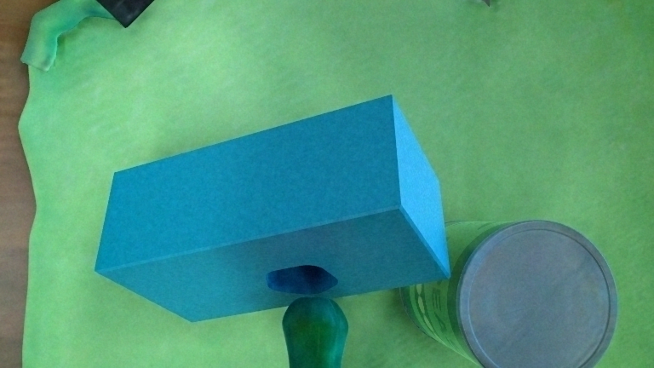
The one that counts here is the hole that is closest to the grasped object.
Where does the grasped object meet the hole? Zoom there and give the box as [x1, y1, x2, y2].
[250, 208, 410, 368]
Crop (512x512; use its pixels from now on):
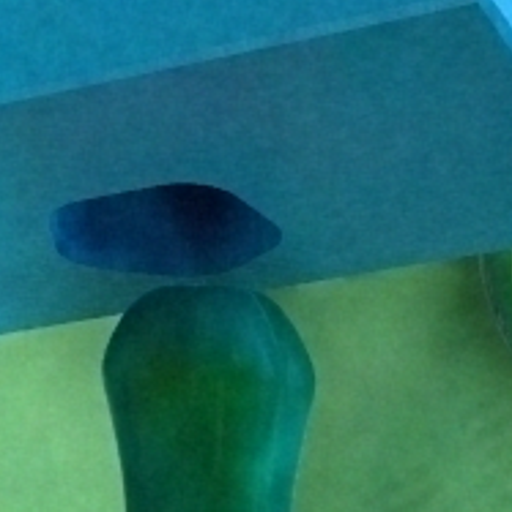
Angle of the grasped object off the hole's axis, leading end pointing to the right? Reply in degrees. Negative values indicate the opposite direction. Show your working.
Leading end at (206, 287)
10 mm back along its center line: (205, 411)
If it were straight, that would be at (206, 406)
The difference has a component of 0.9 px to the left
At about 12.46 px/mm, that's 0.9 / 12.46 = 0.1 mm
Its back end leans asin(0.1 / 10) = 1° that way, so its leading end points to the right
=> 1
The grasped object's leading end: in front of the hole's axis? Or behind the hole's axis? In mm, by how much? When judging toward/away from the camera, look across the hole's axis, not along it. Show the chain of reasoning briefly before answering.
Leading end at (206, 287), hole at (165, 232)
Gap along the axis ≈ 2.1 mm
Pushed straight in, it lands at (206, 264)
Its miss has a component of 31.1 px away from the viewer
Scale that way ≈ 4.69 px/mm
Offset = 31.1 / 4.69 = 6.6 mm
=> 6.6 mm behind
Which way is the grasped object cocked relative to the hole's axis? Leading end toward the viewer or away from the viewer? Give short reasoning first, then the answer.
If it were straight, the grasped object would be seen about 69° from end-on
It's seen about 81° from end-on
Its back end leans 81 - 69 = 12° away from the viewer, so its leading end points toward the viewer
=> toward
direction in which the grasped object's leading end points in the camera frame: [0.00, -0.94, 0.34]
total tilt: 12°
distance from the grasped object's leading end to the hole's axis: 7.4 mm
